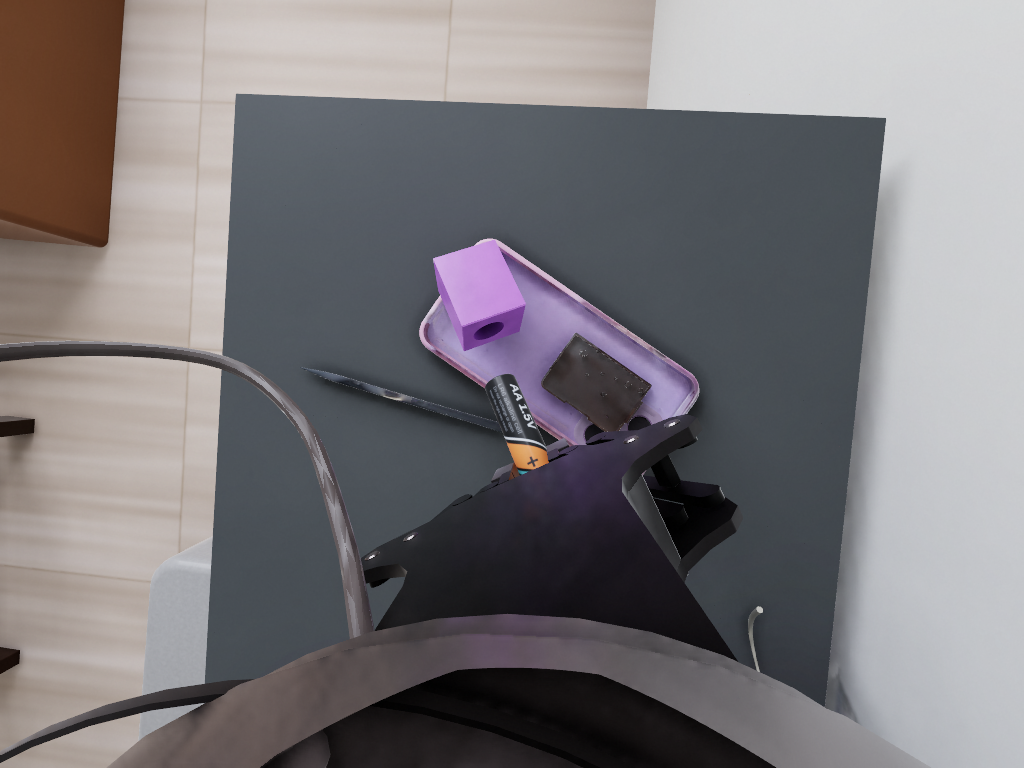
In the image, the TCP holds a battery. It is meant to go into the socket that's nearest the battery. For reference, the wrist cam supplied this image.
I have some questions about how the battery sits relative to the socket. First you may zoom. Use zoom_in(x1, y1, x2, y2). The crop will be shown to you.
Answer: zoom_in(350, 240, 600, 490)
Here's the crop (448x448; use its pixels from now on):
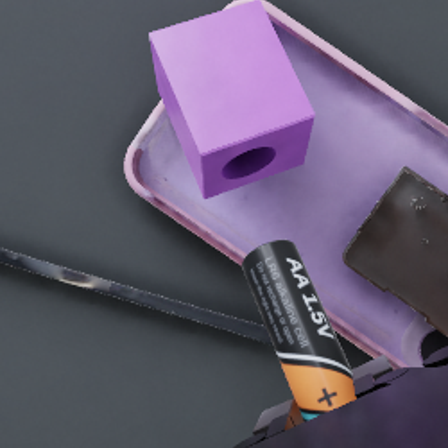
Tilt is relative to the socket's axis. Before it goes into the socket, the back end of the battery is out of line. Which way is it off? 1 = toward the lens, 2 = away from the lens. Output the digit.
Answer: 1
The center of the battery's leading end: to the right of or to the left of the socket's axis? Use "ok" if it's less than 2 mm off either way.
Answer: left
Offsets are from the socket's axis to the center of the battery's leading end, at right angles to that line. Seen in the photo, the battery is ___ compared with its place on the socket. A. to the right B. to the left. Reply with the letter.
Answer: B
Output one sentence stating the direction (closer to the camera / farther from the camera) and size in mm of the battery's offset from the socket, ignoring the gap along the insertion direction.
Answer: The battery is 4.5 mm closer to the camera.
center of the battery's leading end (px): [267, 254]
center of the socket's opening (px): [248, 163]
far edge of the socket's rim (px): [253, 173]
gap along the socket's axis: 25.5 mm
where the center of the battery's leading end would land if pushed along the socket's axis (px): [228, 164]
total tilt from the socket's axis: 10°
